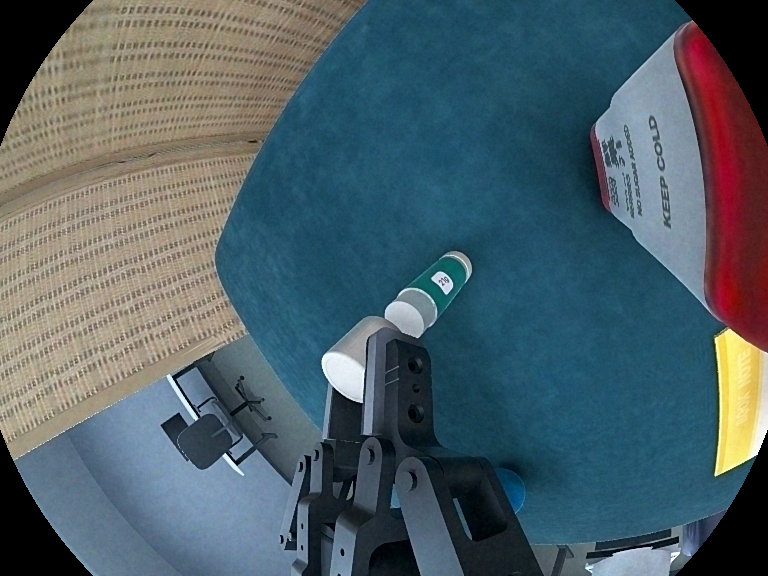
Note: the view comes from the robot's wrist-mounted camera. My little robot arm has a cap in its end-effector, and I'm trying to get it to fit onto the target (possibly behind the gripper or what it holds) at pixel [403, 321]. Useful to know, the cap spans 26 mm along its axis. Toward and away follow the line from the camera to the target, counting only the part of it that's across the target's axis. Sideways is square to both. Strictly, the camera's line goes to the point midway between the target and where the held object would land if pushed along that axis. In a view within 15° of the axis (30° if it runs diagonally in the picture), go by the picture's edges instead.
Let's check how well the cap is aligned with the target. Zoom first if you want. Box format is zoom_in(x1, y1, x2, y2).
zoom_in(320, 280, 470, 430)
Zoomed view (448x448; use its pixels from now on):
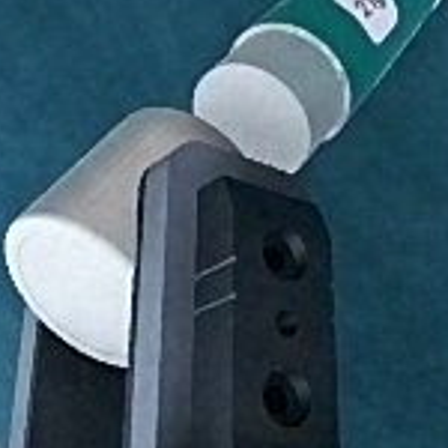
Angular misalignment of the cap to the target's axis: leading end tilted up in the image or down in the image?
Up
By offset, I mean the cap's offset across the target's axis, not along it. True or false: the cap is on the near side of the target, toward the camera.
True
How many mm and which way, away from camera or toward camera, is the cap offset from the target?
2.9 mm toward the camera.
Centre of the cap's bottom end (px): (186, 181)
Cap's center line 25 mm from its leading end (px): (84, 292)
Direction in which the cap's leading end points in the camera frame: [0.50, -0.44, 0.75]
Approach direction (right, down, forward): [0.53, -0.38, 0.76]
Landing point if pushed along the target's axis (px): (256, 112)
